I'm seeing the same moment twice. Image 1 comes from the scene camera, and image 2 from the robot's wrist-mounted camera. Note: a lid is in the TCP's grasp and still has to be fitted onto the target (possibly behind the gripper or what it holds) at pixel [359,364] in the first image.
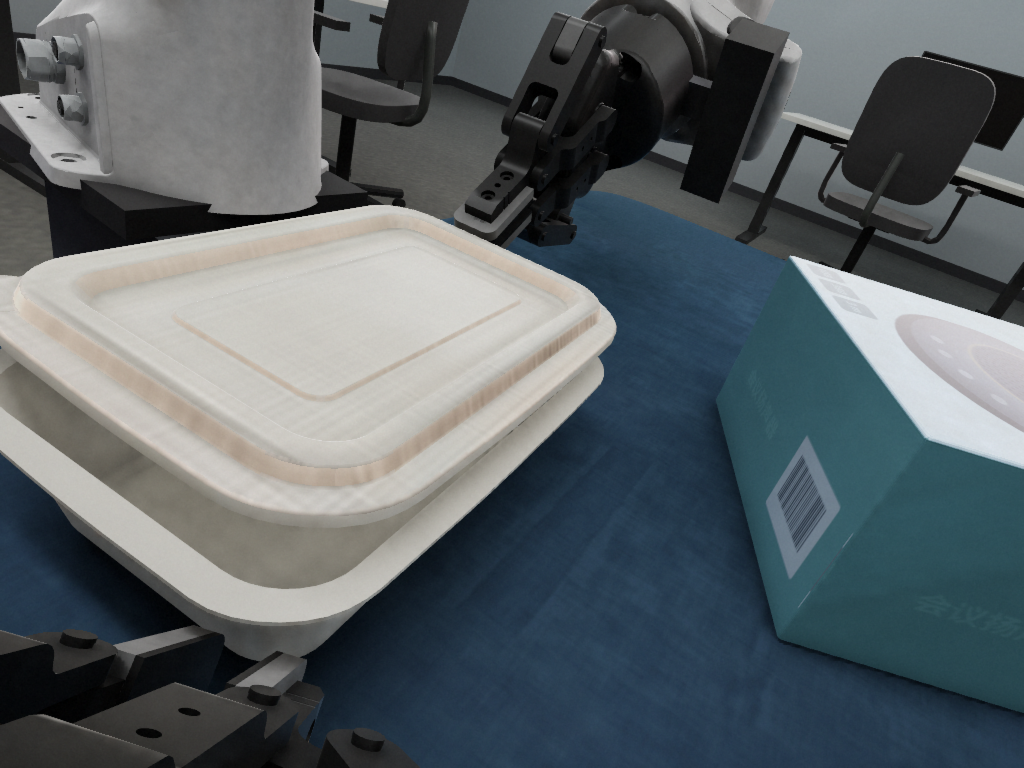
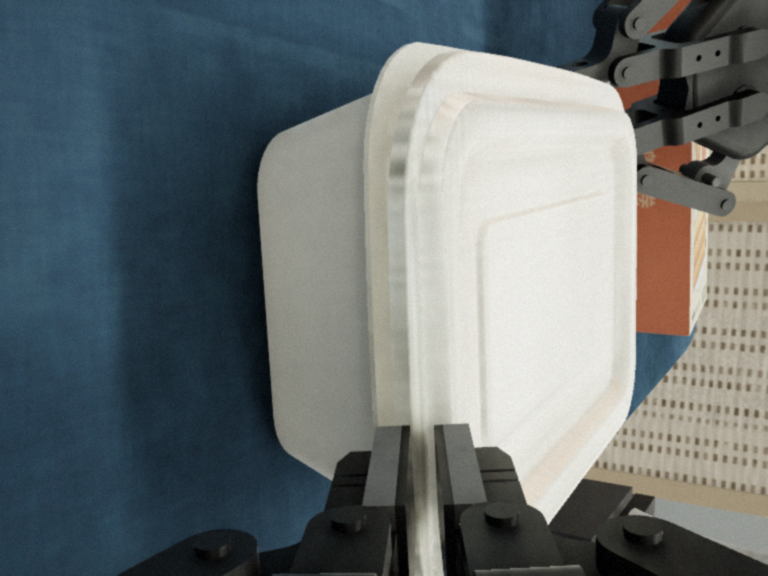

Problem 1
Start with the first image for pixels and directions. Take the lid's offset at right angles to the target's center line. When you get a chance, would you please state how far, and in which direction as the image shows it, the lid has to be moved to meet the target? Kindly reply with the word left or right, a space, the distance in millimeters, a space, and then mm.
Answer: left 3.0 mm
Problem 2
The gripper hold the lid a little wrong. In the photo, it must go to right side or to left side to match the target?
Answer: Left side
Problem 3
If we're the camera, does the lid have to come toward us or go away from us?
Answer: toward us
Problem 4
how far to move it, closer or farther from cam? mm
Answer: closer, 12.8 mm
